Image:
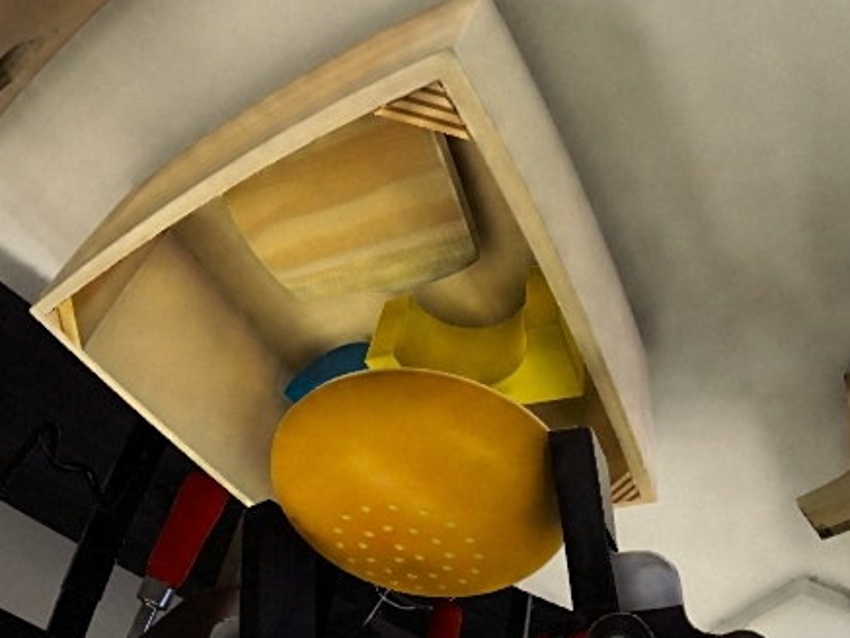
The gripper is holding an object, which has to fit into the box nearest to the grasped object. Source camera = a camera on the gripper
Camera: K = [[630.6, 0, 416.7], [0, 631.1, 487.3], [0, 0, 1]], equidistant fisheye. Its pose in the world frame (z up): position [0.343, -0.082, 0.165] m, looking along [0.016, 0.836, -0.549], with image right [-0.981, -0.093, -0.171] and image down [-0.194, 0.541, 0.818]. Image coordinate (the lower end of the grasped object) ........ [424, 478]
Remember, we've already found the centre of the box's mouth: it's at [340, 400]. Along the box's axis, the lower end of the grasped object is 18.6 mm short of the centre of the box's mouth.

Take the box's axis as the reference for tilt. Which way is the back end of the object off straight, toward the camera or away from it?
Toward the camera, by 4°.
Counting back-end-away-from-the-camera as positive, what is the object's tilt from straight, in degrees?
-4 degrees
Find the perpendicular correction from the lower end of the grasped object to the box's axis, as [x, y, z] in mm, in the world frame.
[24.8, 0.2, 0.0]
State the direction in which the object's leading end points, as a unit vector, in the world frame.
[-0.03, 0.07, -1.00]
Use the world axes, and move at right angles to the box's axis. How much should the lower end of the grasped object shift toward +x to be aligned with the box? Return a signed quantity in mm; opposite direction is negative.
24.8
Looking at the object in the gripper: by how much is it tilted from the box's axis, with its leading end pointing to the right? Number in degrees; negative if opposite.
2
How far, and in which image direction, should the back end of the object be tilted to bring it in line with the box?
2° to the right
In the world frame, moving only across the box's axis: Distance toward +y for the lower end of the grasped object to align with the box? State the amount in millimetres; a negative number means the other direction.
0.2
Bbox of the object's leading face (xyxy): [283, 363, 574, 559]
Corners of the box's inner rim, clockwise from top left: [43, 315], [439, 78], [642, 497], [302, 545]
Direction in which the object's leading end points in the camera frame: [0.19, -0.77, 0.60]
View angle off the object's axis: 52 deg
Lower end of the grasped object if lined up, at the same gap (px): [322, 458]
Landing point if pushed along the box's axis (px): [437, 418]
